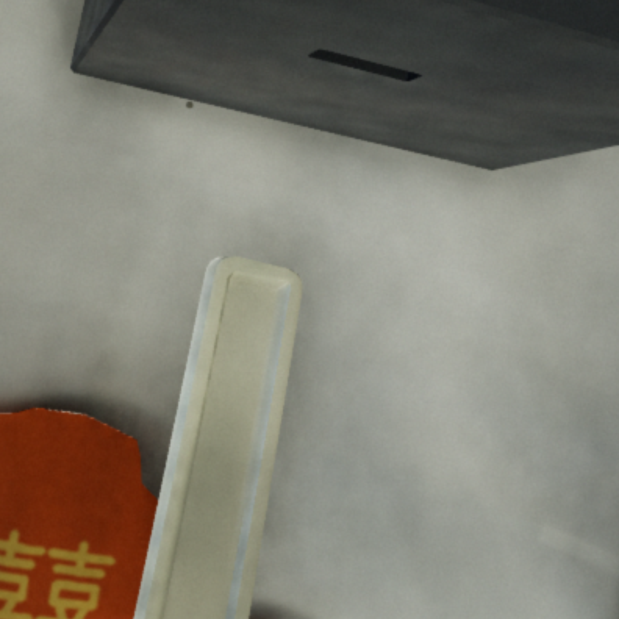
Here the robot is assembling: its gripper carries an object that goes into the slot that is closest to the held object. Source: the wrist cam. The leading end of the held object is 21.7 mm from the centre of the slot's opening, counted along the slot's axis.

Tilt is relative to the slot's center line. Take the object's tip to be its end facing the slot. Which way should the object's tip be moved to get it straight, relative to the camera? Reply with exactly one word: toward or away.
toward
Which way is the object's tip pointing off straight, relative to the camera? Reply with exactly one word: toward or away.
away
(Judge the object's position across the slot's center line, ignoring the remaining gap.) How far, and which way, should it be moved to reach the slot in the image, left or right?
7.3 mm right
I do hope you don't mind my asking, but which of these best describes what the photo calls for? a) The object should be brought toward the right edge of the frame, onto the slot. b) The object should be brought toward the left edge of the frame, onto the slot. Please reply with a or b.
a
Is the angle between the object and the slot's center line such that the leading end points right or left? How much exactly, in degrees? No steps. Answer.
0 degrees
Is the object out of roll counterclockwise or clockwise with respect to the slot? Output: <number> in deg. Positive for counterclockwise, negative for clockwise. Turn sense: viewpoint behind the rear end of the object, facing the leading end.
-6
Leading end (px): (257, 263)
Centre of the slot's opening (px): (365, 65)
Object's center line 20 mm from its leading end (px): (218, 473)
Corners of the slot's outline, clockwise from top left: (306, 56), (319, 48), (424, 75), (408, 82)
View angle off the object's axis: 83 degrees
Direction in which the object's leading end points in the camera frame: [0.17, -0.95, 0.25]
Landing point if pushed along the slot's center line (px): (294, 53)
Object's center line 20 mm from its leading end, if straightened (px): (220, 472)
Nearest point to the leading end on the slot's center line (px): (330, 276)
